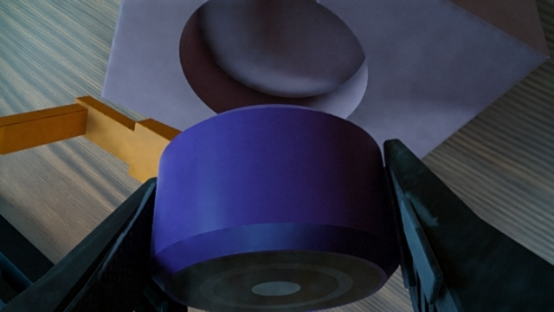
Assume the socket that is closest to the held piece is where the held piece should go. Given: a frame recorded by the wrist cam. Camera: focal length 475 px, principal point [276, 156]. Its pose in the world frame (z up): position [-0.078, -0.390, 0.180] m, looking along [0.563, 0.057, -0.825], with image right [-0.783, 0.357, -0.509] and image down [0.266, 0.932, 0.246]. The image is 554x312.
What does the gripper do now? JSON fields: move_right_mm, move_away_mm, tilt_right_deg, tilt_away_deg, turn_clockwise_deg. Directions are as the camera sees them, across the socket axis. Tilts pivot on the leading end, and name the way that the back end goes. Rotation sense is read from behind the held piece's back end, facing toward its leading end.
{"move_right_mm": -4.9, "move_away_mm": 2.1, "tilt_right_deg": -14, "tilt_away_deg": -4, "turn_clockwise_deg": 0}
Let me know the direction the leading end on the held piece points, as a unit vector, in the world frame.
[0.10, -0.78, -0.62]
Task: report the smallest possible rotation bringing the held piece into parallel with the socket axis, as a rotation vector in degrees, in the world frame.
[13, 5, -4]
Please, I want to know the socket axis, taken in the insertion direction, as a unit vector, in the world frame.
[0.00, -0.62, -0.78]
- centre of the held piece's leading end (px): [270, 162]
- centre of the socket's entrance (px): [271, 73]
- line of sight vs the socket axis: 43 degrees
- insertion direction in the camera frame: [0.18, -0.77, 0.61]
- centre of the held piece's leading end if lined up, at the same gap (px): [247, 162]
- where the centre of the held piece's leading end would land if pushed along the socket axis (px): [292, 72]
